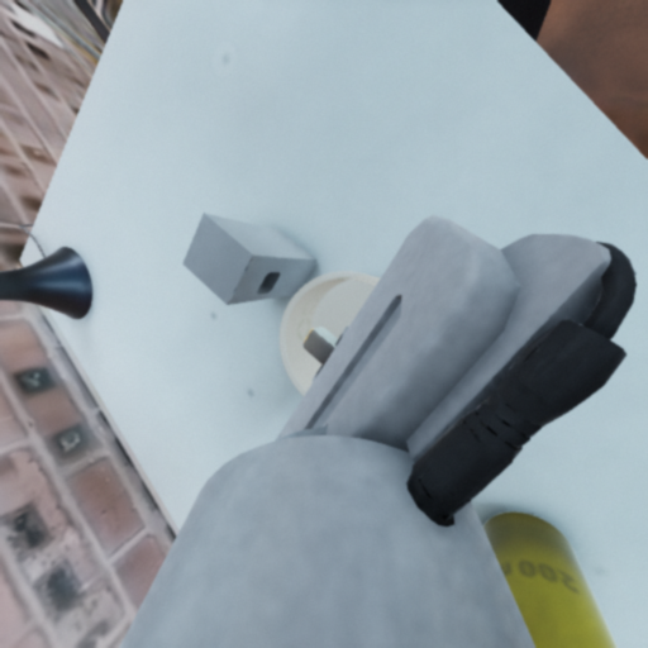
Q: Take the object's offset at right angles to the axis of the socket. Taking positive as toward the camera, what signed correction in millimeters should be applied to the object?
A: +9.9 mm
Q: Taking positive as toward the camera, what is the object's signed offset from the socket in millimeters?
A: -9.9 mm
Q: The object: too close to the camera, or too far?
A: Too far
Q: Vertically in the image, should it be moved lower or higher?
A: Higher
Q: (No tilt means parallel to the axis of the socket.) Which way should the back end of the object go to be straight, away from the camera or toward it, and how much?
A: Away from the camera, 7.5 degrees.
